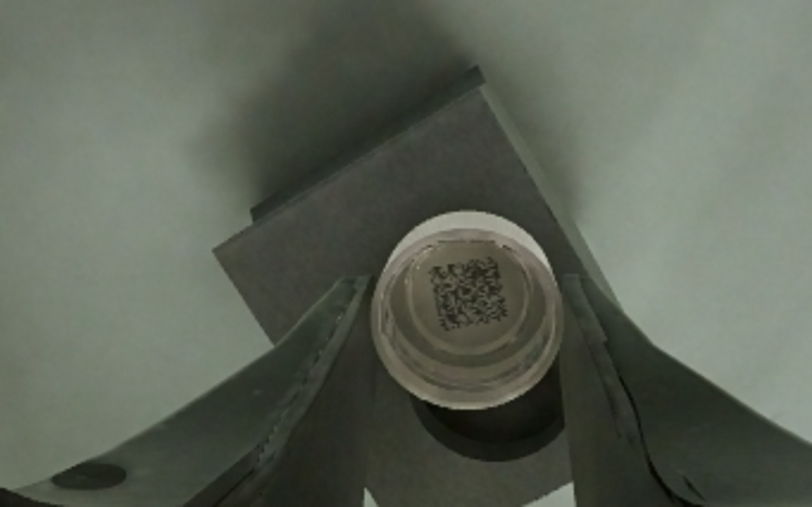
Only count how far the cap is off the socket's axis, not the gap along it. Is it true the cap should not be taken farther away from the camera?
No

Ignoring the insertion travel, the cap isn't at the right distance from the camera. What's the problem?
It's too close to the camera.

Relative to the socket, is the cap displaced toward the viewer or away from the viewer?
Toward the viewer

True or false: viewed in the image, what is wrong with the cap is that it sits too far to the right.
False

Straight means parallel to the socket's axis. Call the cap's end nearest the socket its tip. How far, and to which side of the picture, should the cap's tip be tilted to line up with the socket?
4° to the right

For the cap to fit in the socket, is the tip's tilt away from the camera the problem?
No

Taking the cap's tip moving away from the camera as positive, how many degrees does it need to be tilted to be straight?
3°
